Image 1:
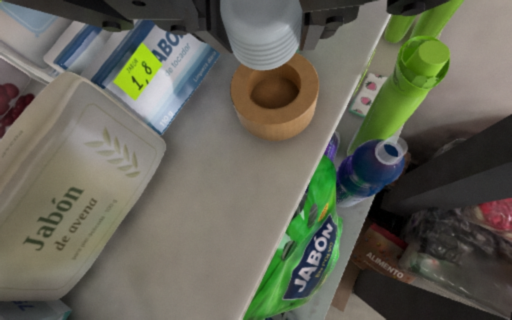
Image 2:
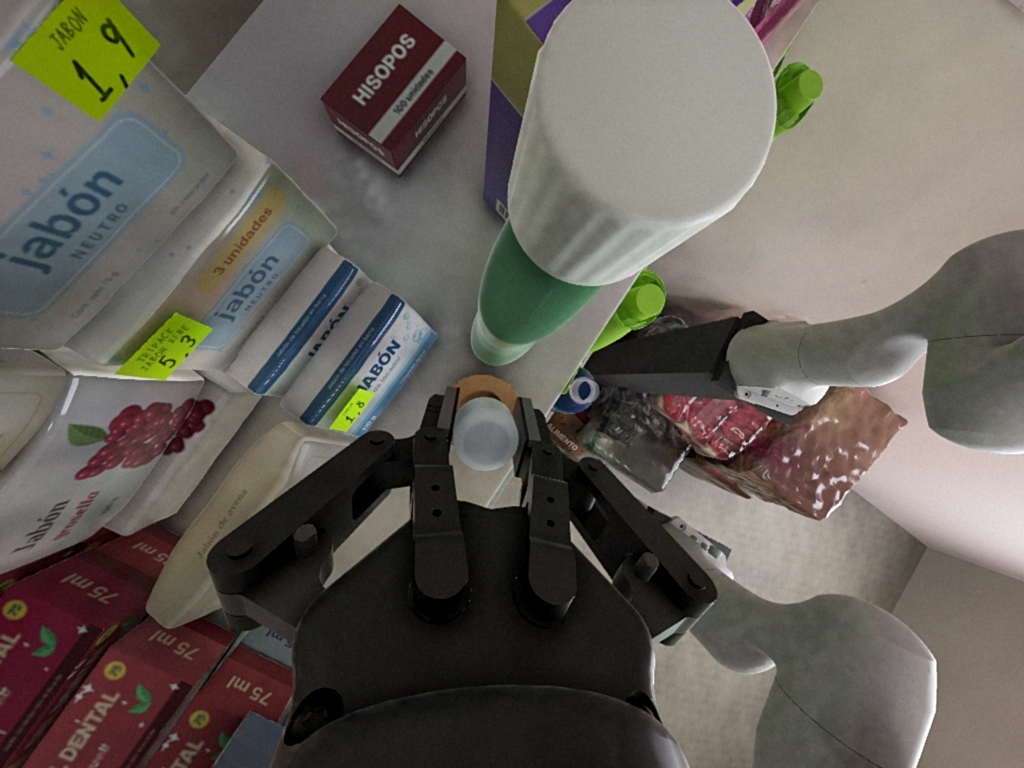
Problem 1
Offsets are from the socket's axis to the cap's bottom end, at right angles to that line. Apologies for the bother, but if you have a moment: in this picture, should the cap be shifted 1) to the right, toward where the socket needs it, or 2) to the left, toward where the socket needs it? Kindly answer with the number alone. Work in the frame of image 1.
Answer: 1
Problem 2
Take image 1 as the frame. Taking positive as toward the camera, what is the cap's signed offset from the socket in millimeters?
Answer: +1 mm
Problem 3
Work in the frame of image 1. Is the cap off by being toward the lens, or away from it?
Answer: Toward the lens, 1 mm.
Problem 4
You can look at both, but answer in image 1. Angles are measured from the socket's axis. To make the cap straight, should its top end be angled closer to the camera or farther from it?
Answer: It should be angled farther from the camera.
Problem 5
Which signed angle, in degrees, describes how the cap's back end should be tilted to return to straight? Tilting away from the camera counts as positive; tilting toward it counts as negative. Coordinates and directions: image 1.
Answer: +12°
